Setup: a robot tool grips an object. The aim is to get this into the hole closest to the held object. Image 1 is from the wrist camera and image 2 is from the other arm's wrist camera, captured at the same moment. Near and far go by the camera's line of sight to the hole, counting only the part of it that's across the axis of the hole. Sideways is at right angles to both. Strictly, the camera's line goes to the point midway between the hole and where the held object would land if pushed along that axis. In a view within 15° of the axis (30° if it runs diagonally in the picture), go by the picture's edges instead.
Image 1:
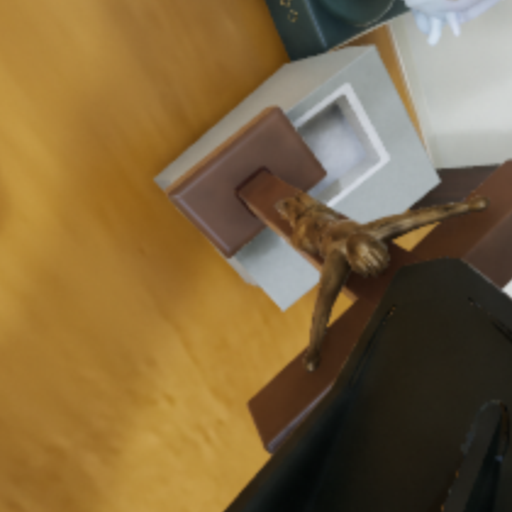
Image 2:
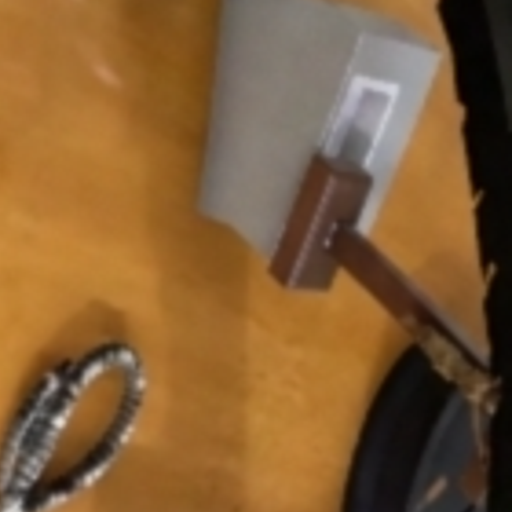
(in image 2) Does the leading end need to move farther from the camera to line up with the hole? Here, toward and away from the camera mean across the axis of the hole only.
yes

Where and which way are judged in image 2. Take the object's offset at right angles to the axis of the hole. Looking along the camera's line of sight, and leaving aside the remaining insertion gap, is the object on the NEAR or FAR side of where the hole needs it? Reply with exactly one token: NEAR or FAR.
NEAR

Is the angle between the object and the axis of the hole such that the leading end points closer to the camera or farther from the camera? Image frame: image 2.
farther

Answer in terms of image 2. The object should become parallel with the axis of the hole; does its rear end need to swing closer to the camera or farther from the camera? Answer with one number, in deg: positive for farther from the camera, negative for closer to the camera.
4

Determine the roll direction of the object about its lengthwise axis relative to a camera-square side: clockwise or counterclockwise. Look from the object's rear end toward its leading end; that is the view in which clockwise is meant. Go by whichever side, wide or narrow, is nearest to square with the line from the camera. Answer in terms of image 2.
counterclockwise
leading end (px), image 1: (245, 180)
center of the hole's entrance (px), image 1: (315, 165)
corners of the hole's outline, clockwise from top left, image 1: (240, 171), (343, 92), (381, 160), (289, 234)
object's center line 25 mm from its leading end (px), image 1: (260, 189)
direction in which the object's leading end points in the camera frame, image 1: [-0.45, -0.30, 0.84]
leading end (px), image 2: (310, 216)
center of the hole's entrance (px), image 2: (349, 151)
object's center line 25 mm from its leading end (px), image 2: (347, 250)
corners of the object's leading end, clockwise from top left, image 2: (311, 152), (355, 159), (308, 276), (264, 272)
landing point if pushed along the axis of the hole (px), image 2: (305, 211)
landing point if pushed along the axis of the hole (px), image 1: (243, 178)

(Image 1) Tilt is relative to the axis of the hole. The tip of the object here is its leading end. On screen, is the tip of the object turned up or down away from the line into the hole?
down
